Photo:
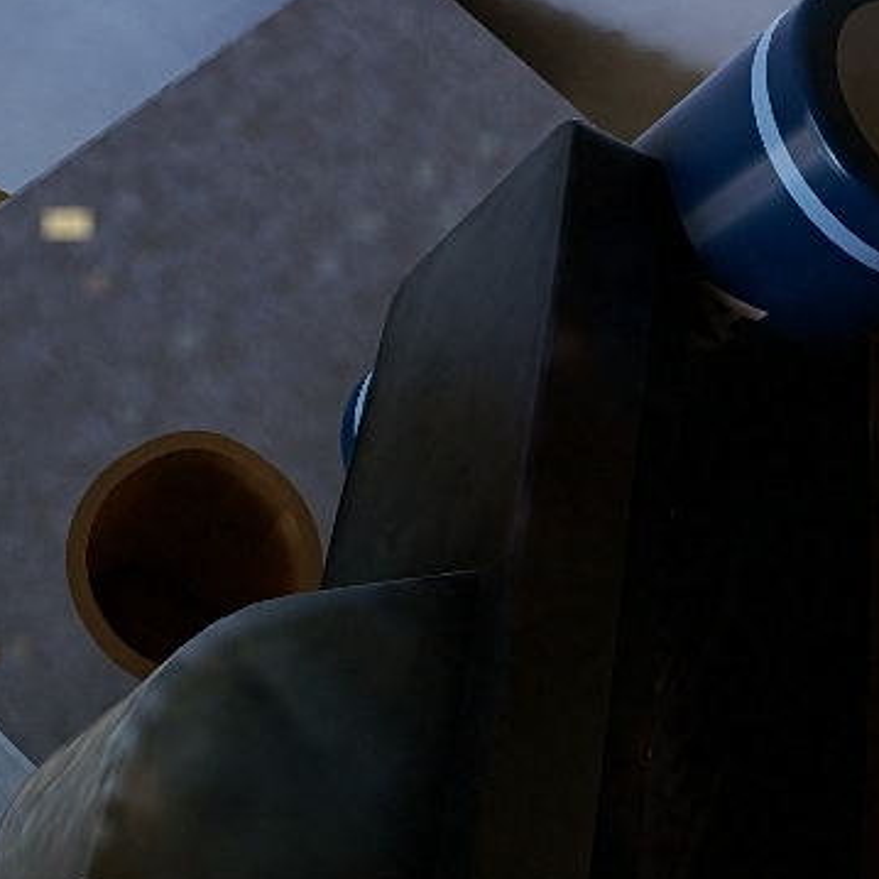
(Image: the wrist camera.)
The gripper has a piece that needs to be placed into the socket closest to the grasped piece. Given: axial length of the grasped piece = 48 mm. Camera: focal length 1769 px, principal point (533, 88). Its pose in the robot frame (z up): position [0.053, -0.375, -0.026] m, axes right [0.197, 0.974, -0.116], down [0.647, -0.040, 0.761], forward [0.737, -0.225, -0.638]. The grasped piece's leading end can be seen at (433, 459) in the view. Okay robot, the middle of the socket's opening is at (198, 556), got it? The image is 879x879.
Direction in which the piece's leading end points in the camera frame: [-0.49, 0.49, 0.72]
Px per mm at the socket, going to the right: 12.9
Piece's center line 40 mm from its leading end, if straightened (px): (709, 110)

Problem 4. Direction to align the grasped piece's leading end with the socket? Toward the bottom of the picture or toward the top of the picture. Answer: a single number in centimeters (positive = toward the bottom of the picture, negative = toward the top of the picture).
-0.46

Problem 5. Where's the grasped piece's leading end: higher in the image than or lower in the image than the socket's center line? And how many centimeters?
Lower, 0.46 cm
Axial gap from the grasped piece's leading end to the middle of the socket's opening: 3.20 cm

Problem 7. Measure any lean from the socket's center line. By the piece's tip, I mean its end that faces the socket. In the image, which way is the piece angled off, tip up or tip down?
Tip up

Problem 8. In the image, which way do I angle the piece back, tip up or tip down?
Tip down
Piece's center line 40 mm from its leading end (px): (814, 169)
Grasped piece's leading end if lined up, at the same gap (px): (311, 371)
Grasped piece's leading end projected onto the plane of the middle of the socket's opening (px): (298, 629)

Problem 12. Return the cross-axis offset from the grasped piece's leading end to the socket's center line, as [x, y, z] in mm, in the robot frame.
[-4.8, -7.4, -3.5]

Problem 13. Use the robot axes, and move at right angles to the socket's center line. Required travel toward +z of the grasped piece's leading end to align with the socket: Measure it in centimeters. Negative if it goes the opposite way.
-0.35

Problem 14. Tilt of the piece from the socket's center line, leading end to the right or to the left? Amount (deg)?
Left, 8 degrees
